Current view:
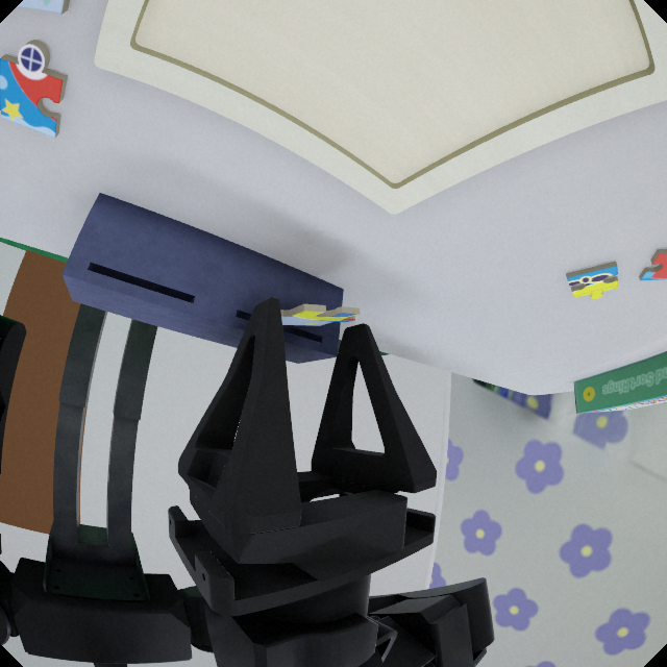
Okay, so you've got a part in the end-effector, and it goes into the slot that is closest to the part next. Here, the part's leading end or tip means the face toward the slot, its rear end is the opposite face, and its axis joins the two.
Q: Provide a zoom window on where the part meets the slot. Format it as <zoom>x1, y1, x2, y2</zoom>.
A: <zoom>180, 220, 370, 410</zoom>
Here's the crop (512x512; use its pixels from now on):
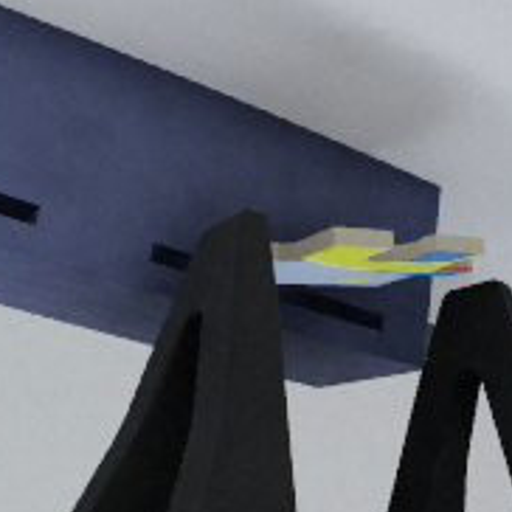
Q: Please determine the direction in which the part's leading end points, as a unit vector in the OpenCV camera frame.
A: [-0.64, 0.16, 0.75]
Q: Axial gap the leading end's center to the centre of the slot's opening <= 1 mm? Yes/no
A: No
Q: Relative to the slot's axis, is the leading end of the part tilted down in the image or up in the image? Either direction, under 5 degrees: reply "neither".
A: neither
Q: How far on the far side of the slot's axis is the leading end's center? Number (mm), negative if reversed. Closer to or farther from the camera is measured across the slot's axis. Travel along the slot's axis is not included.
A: 3.8
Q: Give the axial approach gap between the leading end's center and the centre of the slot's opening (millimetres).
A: 6.5 mm
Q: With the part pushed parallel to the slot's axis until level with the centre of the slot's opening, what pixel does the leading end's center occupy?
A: x=292, y=284
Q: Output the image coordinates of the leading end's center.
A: x=311, y=277
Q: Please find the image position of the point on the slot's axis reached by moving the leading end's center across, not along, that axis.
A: x=294, y=283
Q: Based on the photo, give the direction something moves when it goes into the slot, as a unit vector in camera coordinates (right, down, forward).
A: [-0.63, 0.17, 0.76]
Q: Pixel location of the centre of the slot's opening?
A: x=275, y=290
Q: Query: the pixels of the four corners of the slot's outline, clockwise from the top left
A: x=153, y=242, x=383, y=315, x=382, y=331, x=149, y=261
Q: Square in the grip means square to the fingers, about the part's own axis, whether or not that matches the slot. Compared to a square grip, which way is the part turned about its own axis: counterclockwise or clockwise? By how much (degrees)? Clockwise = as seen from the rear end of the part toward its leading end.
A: Counterclockwise, 11 degrees
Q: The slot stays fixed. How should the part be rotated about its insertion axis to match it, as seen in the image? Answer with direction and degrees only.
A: clockwise 15 degrees
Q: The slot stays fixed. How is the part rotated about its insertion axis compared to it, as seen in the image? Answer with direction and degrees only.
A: counterclockwise 15 degrees
